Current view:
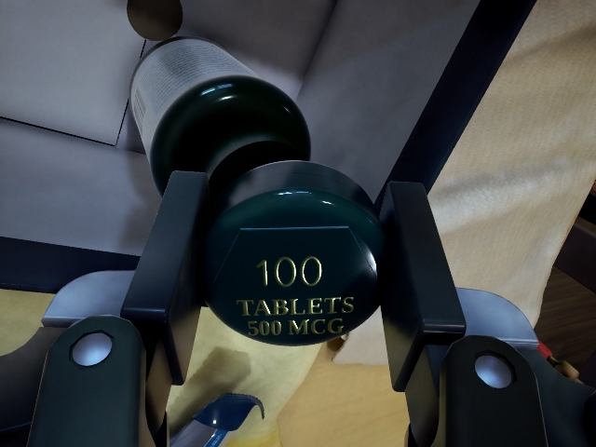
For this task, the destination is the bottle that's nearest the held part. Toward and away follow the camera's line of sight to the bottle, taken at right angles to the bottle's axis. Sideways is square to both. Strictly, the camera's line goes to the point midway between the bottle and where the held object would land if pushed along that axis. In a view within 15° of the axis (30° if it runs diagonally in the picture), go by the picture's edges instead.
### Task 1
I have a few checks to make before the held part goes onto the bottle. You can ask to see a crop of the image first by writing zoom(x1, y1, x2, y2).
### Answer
zoom(150, 60, 450, 360)
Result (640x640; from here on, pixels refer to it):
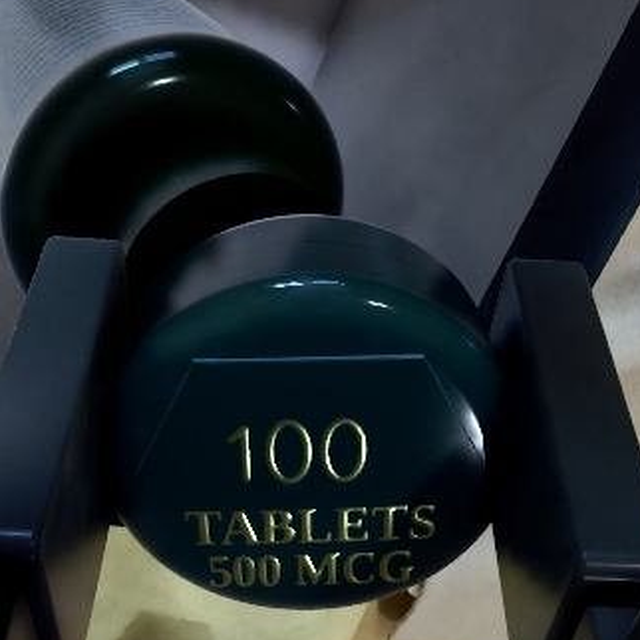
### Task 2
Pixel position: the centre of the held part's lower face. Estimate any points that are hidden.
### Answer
[306, 380]
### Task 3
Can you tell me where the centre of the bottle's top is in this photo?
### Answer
[239, 290]
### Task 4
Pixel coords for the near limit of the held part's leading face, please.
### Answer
[212, 232]
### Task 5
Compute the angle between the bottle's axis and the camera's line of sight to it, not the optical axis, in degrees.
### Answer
33.0°
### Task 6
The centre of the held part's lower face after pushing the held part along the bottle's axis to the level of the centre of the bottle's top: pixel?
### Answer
[242, 293]
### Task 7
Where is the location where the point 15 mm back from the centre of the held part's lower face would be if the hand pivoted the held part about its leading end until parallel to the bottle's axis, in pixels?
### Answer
[366, 462]
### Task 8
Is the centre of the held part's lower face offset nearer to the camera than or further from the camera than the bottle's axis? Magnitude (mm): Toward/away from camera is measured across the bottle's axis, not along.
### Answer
Further, 0.6 mm
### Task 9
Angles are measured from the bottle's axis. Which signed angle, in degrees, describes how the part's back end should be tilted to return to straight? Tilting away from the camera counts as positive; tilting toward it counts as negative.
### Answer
+10.5°
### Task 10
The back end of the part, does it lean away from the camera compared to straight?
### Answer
No
